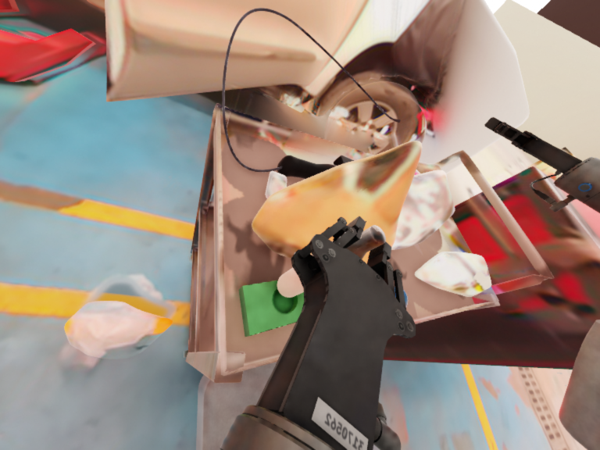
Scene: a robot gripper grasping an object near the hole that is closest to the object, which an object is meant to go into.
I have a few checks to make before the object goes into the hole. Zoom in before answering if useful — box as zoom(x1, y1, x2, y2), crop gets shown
zoom(230, 240, 330, 340)
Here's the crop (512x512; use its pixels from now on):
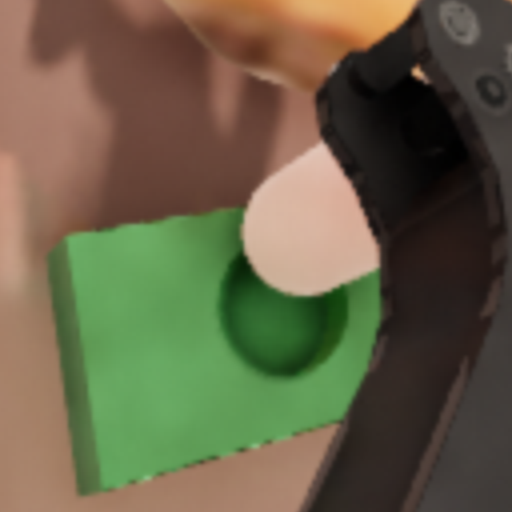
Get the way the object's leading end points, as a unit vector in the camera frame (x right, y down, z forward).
[-0.52, 0.47, 0.71]
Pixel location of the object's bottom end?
[296, 234]
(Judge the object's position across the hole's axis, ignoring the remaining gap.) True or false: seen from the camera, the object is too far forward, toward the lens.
False
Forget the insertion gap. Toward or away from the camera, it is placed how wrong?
Too far away from the camera
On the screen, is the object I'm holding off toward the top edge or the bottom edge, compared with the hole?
top
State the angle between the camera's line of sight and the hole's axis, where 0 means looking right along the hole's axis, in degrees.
25.9
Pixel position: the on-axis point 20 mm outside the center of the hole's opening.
[317, 288]
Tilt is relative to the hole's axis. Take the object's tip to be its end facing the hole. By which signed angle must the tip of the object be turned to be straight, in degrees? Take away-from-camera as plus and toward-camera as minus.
+4.6°
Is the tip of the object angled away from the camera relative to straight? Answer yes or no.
no
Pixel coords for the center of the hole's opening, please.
[284, 304]
